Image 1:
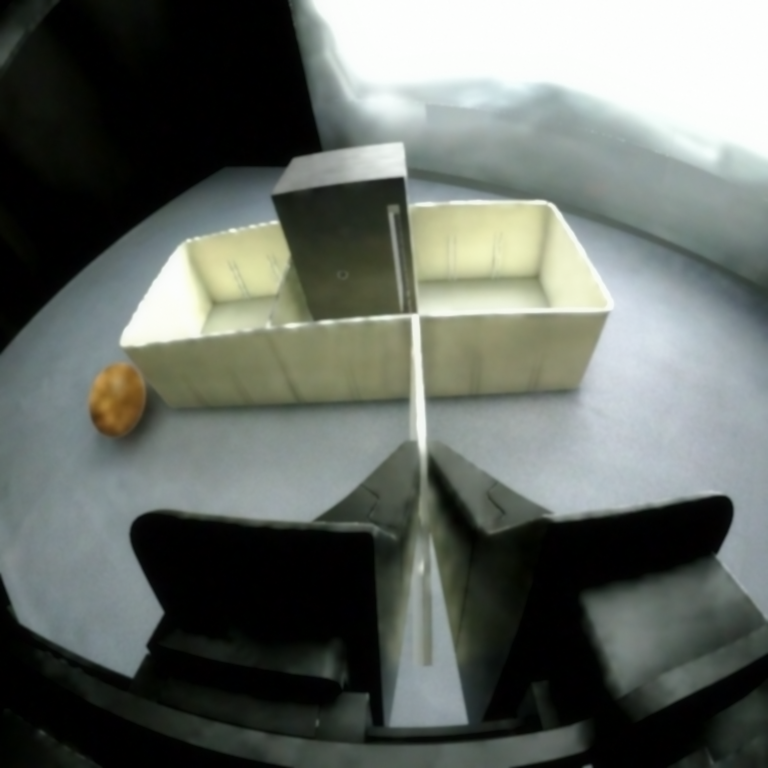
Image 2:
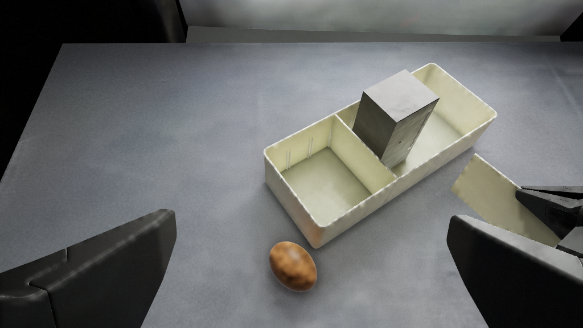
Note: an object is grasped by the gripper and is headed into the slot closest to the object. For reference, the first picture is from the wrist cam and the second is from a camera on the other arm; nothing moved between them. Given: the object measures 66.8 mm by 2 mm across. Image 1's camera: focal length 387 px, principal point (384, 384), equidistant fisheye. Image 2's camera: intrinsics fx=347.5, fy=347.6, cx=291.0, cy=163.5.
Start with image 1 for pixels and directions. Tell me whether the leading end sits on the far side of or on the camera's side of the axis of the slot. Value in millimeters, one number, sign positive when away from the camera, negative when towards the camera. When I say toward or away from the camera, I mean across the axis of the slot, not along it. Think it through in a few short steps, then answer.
Image 1: leading end at (413, 377), slot at (401, 269)
Image 2: leading end at (461, 172), slot at (418, 130)
Let g be the gap along the axis, d the offset away from image 1's camera, and s the offset to the right in image 1
s ≈ 4.5 mm
In image 1 it looks 45.6 mm out along the axis: 0.59 g + 0.81 d - 0.01 s = 45.6
In image 2 it looks 68.0 mm out along the axis: 0.96 g + 0.2 d + 0.19 s = 68.0
Solving: g = 68.6 mm, d = 6.4 mm
So: 6.4
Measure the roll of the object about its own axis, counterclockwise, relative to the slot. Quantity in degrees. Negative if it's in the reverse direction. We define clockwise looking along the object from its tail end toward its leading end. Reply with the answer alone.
-5
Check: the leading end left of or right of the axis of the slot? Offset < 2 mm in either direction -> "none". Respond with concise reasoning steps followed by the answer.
Leading end at (413, 377), slot at (401, 269)
Gap along the axis ≈ 68.4 mm
Pushed straight in, it lands at (409, 278)
Its miss has a component of 8.2 px right
Scale that way ≈ 1.84 px/mm
Offset = 8.2 / 1.84 = 4.5 mm
So: Right
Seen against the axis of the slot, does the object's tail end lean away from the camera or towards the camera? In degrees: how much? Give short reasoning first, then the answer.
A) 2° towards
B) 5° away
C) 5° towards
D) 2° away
If it were straight, the object would be seen about 52° from end-on
It's seen about 47° from end-on
Its tail end leans 52 - 47 = 5° towards the camera, so its leading end points away from the camera
So: C
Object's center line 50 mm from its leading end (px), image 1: (417, 482)
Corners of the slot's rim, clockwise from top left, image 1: (388, 212), (398, 212), (410, 315), (402, 316)
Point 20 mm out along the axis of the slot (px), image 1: (401, 292)
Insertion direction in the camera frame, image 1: [0.02, -0.80, 0.60]
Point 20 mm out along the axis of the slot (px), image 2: (430, 141)
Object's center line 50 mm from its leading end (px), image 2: (499, 203)
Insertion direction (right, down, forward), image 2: [-0.56, -0.71, 0.43]
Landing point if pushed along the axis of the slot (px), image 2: (419, 132)
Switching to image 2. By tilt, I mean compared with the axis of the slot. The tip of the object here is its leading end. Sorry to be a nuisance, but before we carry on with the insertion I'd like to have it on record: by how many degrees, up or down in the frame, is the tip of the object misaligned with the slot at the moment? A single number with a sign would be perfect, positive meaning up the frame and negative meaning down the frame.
-3°
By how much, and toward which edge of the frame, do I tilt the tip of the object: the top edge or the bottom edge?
3° toward the top edge
